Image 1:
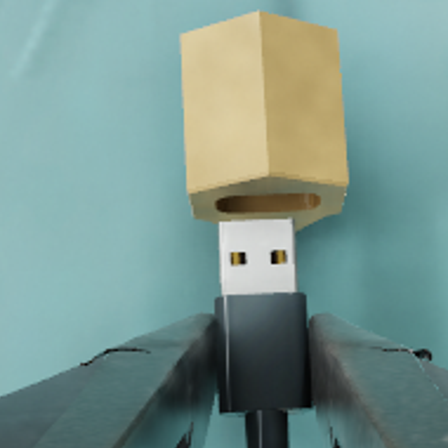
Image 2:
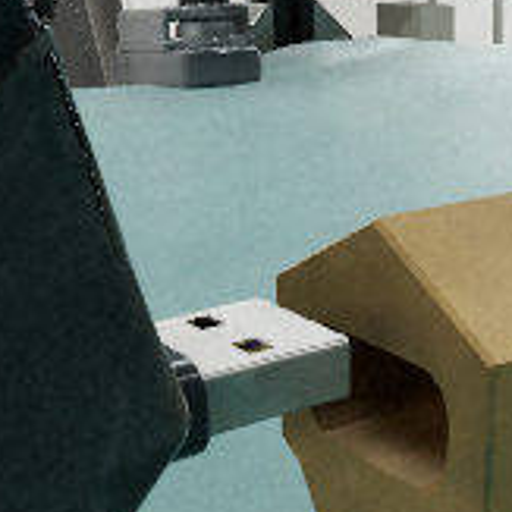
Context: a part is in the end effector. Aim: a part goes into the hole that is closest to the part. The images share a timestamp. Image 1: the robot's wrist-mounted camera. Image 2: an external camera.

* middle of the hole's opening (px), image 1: (268,203)
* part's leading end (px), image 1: (256,224)
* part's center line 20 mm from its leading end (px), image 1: (262,349)
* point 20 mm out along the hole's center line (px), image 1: (275,324)
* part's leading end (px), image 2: (299,345)
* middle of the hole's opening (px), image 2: (372,405)
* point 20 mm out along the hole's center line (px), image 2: (138,482)
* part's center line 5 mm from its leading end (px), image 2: (241,360)
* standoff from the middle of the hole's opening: 5.0 mm
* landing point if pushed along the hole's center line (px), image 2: (354,330)
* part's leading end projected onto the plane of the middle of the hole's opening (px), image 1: (255,194)
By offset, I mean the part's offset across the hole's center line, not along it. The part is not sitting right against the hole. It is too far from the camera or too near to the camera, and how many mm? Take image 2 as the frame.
Too near to the camera, by 0.6 mm.
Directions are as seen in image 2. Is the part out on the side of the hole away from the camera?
No
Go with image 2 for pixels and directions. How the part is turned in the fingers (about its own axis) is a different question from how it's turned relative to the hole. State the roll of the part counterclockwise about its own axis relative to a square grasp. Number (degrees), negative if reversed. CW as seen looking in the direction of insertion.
-1
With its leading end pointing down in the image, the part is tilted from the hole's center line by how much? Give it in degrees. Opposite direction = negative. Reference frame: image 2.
1
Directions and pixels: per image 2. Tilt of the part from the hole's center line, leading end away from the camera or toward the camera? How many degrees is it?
0°
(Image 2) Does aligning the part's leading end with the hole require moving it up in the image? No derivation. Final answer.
no
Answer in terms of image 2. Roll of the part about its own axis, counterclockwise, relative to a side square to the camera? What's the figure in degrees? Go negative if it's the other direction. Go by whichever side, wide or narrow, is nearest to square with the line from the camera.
-24
